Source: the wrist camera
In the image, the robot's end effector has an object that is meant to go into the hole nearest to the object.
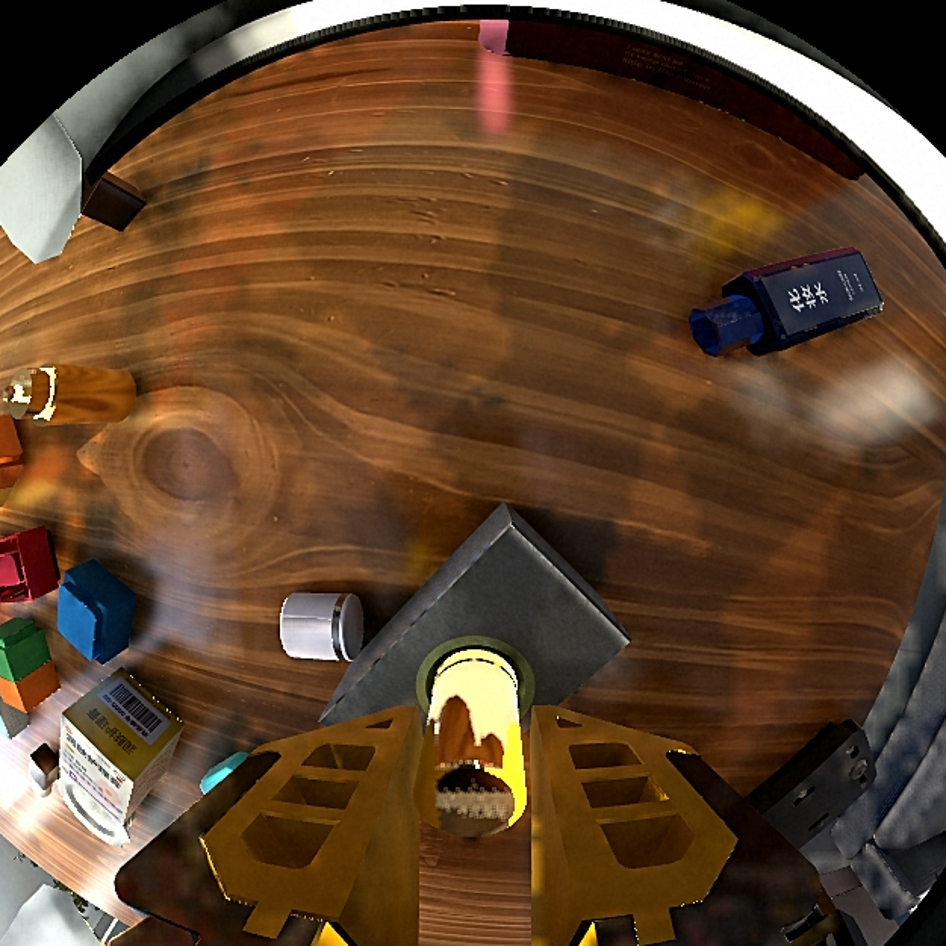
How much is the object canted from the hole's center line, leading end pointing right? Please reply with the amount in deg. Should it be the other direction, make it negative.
0

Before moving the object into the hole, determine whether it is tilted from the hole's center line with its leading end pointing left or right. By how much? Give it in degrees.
0°

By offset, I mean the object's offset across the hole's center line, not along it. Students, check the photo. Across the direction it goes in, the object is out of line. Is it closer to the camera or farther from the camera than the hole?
Closer

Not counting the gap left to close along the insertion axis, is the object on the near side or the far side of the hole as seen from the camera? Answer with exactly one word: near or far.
near

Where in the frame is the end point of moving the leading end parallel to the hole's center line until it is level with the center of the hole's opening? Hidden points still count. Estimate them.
[475, 683]

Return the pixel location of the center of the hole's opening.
[475, 689]

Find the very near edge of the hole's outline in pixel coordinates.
[476, 645]

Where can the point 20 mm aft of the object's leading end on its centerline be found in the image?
[473, 734]

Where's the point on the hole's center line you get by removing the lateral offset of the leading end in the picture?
[475, 692]

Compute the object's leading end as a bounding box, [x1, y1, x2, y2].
[434, 650, 516, 718]

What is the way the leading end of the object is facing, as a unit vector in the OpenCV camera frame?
[0.02, -0.31, 0.95]

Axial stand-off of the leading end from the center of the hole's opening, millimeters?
1.4 mm

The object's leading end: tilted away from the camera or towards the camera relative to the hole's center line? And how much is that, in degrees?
1° towards
